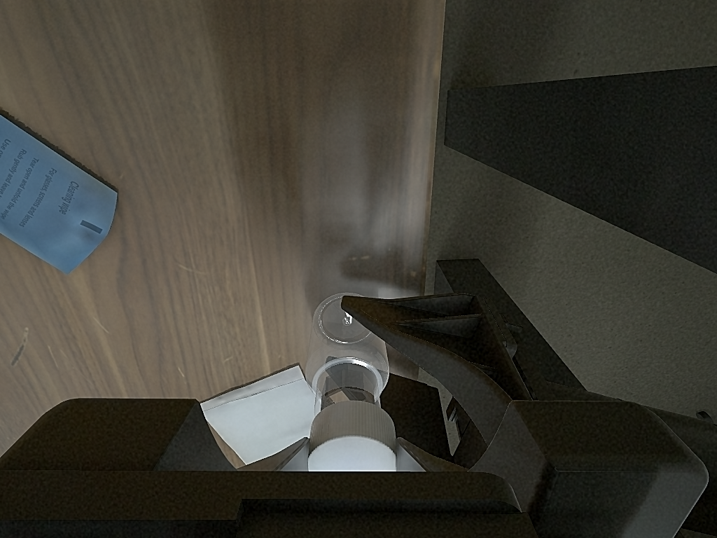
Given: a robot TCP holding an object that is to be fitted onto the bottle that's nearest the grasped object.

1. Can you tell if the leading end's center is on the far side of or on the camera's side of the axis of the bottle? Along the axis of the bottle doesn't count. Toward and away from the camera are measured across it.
Camera's side
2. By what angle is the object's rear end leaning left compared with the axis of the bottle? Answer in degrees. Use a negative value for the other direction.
1
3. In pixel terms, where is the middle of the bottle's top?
[347, 407]
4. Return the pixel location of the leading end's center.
[352, 431]
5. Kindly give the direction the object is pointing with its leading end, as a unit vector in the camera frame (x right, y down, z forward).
[-0.01, -0.43, 0.90]
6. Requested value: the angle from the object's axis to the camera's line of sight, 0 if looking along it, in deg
49 degrees
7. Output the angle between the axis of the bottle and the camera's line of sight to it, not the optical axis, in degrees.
46 degrees
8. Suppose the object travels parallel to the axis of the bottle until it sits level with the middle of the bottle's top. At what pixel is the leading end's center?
[352, 404]
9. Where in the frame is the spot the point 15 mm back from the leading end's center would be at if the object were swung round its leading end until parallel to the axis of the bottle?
[353, 462]
